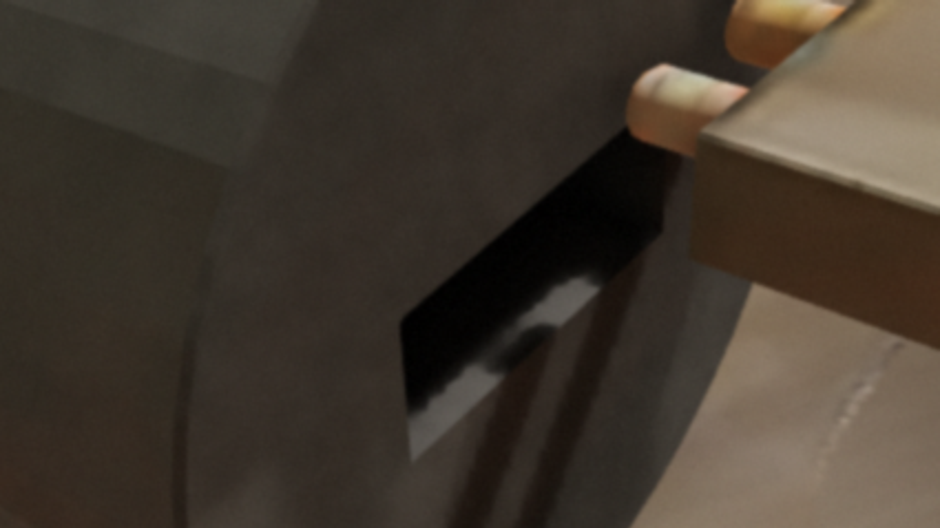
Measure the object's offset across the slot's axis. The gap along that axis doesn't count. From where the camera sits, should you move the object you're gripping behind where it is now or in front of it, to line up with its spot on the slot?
In front
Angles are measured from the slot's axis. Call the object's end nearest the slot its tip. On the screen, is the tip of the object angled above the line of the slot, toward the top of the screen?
Yes
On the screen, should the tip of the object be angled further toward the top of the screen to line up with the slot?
No
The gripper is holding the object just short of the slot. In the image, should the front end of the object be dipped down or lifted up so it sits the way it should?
down
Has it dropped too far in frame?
No
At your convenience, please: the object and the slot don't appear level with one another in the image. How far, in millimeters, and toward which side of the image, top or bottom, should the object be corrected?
Toward the bottom, 27.0 mm
